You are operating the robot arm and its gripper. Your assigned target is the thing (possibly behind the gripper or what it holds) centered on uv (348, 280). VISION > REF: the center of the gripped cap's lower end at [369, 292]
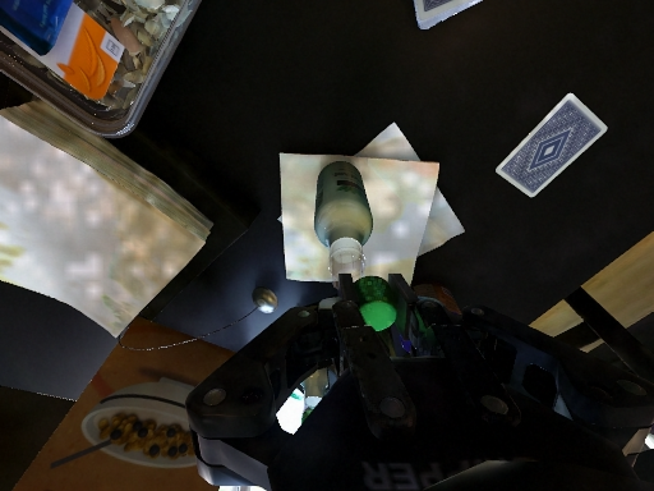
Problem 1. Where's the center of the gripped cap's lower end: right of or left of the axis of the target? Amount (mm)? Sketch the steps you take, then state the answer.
Leading end at [369, 292], target at [348, 280]
Gap along the axis ≈ 8.7 mm
Pushed straight on, it lands at [367, 282]
Its miss has a component of 18.1 px right
Scale that way ≈ 1.64 px/mm
Offset = 18.1 / 1.64 = 11.0 mm
=> 11.0 mm right

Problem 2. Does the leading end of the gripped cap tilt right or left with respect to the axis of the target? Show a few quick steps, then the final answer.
Leading end at [369, 292]
10 mm back along its center line: [372, 304]
If it were straight, that would be at [371, 304]
The difference has a component of 1.2 px right
At about 1.8 px/mm, that's 1.2 / 1.8 = 0.7 mm
Its rear end leans asin(0.7 / 10) = 4° that way, so its leading end points left
=> Left

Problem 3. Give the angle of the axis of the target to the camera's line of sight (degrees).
42

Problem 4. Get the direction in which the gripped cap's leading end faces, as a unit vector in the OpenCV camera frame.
[-0.06, -0.53, 0.85]
